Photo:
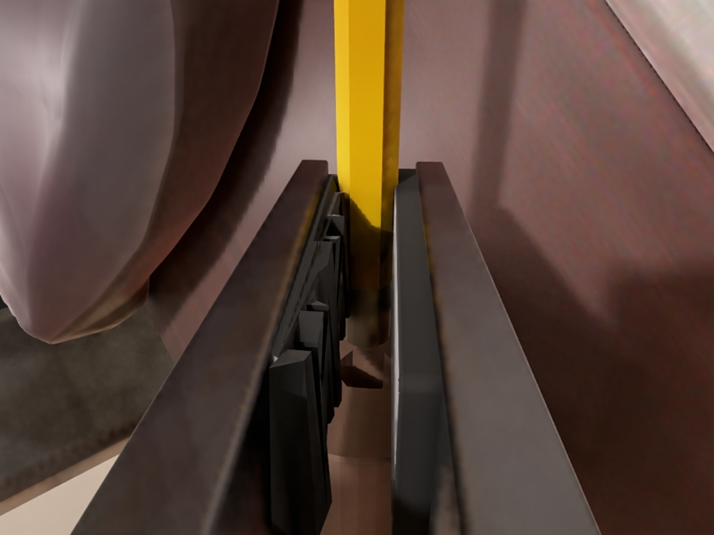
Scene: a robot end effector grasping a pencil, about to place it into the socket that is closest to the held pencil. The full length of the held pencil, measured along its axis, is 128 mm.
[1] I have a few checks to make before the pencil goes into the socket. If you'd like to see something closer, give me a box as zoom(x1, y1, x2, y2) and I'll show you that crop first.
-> zoom(160, 140, 500, 480)
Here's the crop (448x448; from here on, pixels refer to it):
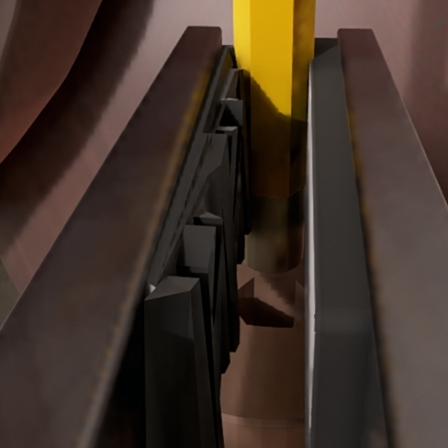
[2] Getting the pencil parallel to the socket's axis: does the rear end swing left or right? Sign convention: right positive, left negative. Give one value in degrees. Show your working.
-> Leading end at [272, 254]
20 mm back along its center line: [273, 96]
If it were straight, that would be at [275, 95]
The difference has a component of 2.5 px left
At about 9.7 px/mm, that's 2.5 / 9.7 = 0.3 mm
Its rear end leans asin(0.3 / 20) = 1° that way, so its leading end points right
So: 1
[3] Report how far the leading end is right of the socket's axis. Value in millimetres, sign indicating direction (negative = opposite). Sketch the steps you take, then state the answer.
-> Leading end at [272, 254], socket at [272, 301]
Gap along the axis ≈ 6.8 mm
Pushed straight in, it lands at [271, 301]
Its miss has a component of 1.1 px left
Scale that way ≈ 8.3 px/mm
Offset = 1.1 / 8.3 = 0.1 mm
So: -0.1
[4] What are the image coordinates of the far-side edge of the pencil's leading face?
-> [272, 237]
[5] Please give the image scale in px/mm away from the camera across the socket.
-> 5.3
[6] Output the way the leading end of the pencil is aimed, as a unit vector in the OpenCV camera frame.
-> [0.00, 0.87, 0.49]
